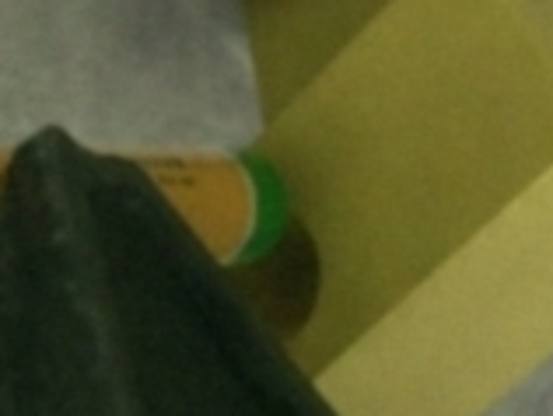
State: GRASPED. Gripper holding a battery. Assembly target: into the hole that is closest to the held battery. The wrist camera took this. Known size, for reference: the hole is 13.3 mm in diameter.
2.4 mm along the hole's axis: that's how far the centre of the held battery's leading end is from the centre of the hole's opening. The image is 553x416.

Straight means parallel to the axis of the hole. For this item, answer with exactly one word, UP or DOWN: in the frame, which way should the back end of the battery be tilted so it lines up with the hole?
UP
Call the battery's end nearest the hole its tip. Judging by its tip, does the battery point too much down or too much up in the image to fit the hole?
up
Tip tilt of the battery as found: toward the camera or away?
As found, the tip is tilted 8.5° away from the camera.
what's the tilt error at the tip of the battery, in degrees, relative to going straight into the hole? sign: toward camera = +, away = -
-8.5°
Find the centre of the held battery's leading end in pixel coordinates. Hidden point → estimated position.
[247, 204]
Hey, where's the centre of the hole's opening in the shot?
[261, 276]
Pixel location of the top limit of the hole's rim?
[265, 201]
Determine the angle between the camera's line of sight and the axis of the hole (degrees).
39.2°
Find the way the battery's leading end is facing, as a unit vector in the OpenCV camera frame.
[0.52, 0.08, 0.85]
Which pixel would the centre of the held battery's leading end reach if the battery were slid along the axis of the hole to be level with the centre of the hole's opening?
[264, 205]
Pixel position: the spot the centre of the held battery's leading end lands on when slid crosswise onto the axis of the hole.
[244, 275]
